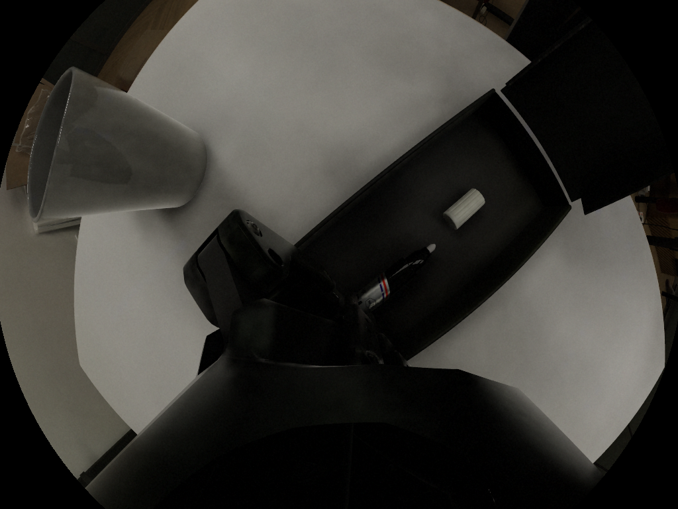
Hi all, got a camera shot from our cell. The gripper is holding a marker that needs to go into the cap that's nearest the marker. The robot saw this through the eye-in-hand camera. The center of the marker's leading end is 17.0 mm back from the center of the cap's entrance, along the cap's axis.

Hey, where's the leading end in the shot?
[435, 244]
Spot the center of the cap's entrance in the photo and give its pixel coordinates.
[449, 221]
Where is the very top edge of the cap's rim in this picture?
[443, 214]
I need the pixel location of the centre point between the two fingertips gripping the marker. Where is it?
[350, 311]
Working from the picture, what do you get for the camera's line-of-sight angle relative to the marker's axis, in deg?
81
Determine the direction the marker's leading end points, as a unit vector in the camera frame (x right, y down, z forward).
[0.75, -0.63, -0.18]
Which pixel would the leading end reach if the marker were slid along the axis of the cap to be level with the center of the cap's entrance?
[455, 227]
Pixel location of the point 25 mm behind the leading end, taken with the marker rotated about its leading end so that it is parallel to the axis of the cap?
[404, 269]
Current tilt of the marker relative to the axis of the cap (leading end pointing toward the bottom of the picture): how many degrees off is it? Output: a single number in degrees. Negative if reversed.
0
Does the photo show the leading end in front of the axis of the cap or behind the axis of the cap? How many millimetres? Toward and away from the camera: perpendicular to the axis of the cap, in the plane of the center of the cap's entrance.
Can't tell exactly from this view: probably between 10.0 mm in front and 1.0 mm behind. A closer look or another angle would help.
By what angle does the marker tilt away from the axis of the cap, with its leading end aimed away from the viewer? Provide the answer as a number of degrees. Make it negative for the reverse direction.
-1
